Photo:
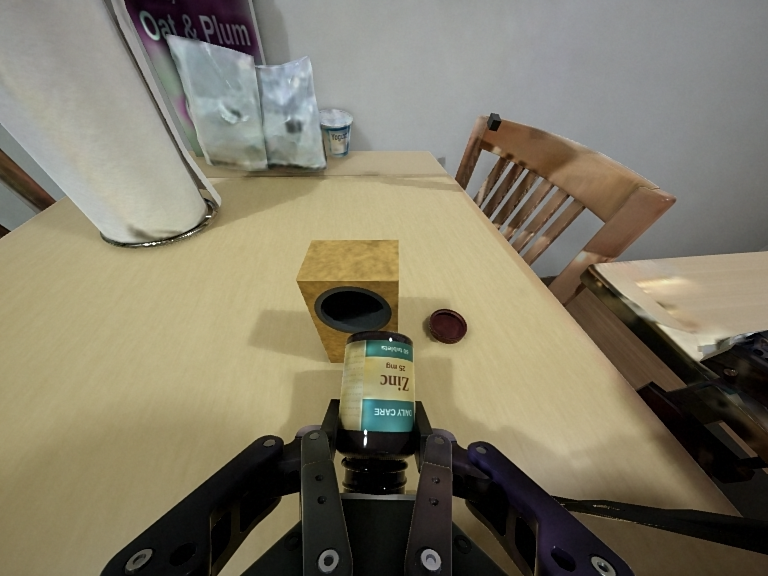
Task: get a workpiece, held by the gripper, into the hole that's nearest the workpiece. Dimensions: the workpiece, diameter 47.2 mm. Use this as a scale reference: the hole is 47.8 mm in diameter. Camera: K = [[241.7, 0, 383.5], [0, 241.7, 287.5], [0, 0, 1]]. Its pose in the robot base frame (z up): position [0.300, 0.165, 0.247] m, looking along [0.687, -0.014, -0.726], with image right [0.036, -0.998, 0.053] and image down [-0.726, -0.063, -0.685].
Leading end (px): [380, 339]
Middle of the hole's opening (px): [353, 312]
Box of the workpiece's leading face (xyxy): [347, 329, 412, 347]
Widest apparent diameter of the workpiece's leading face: 64 px
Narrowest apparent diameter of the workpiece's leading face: 18 px
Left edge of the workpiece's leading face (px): [347, 337]
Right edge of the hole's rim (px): [385, 316]
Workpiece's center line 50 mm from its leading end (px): [376, 419]
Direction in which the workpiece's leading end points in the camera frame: [0.03, -0.88, 0.47]
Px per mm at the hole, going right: 1.4
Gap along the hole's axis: 0.0176 m
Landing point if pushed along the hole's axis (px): [381, 319]
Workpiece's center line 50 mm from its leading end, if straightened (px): [375, 416]
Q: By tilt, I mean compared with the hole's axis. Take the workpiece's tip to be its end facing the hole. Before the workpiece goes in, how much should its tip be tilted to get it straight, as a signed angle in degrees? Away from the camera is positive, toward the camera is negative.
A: +15.5°
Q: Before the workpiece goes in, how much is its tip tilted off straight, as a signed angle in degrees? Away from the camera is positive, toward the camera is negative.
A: -15.5°
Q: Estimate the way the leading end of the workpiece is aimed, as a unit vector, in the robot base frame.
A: [0.96, 0.02, 0.27]
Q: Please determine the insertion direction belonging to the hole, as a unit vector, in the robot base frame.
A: [1.00, 0.00, 0.00]
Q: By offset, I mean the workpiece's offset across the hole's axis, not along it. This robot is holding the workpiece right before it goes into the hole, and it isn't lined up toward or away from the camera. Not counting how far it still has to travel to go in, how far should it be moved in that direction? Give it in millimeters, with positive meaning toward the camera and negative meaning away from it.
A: +4.4 mm
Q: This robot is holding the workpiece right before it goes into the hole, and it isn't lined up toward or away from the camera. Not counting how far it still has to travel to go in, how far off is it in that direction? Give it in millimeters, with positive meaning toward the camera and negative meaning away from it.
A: -4.4 mm
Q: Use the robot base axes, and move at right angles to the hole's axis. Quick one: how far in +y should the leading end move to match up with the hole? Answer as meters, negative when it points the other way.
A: 0.0210
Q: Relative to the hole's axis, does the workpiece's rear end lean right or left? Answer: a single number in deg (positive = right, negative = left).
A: 2.0
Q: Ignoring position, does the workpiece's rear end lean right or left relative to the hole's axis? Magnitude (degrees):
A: Right, 2.0 degrees
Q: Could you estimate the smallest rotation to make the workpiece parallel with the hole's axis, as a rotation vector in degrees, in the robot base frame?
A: [0, 16, -1]
